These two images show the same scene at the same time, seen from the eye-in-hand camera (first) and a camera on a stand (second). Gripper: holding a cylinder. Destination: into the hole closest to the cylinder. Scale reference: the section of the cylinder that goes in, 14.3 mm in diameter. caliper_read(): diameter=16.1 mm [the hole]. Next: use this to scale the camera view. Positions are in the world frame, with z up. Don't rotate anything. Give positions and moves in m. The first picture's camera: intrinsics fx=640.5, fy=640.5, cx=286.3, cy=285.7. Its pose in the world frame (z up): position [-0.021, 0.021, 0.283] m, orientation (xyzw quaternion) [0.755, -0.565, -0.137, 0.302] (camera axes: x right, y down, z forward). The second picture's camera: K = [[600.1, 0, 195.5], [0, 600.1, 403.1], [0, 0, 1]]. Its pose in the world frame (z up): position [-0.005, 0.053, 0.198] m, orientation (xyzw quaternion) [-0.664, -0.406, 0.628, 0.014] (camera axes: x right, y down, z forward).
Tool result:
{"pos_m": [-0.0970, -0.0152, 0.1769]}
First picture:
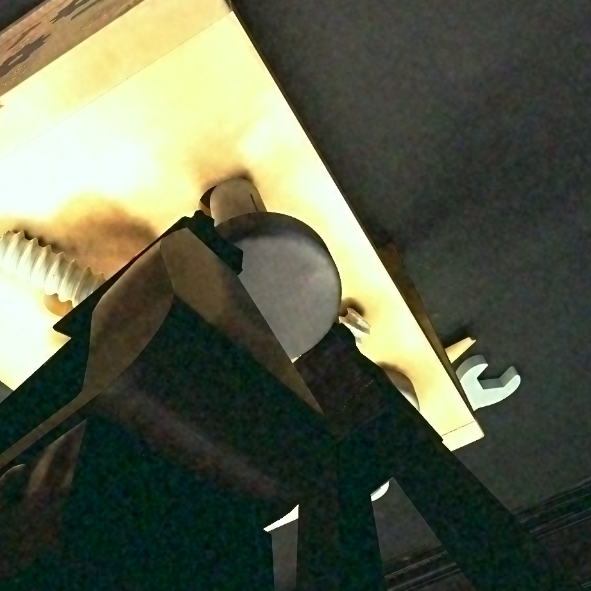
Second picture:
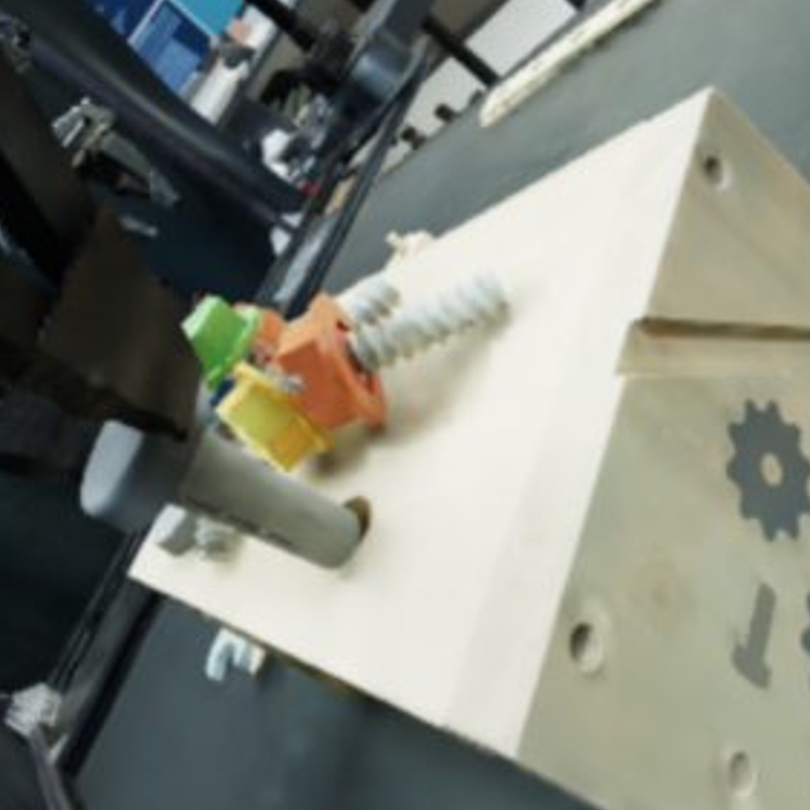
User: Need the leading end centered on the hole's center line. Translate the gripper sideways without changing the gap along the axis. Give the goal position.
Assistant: [-0.1009, -0.0141, 0.1769]
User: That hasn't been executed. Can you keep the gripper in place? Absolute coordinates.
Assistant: [-0.0970, -0.0152, 0.1769]
